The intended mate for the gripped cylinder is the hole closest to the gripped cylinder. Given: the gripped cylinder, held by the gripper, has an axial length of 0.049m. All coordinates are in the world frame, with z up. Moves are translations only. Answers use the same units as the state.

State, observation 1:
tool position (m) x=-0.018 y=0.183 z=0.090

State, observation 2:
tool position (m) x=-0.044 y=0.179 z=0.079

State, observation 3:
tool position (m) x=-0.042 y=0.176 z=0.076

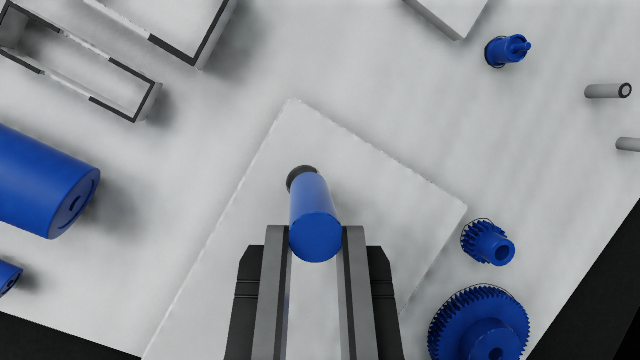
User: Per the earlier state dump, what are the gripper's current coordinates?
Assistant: x=-0.042 y=0.176 z=0.076
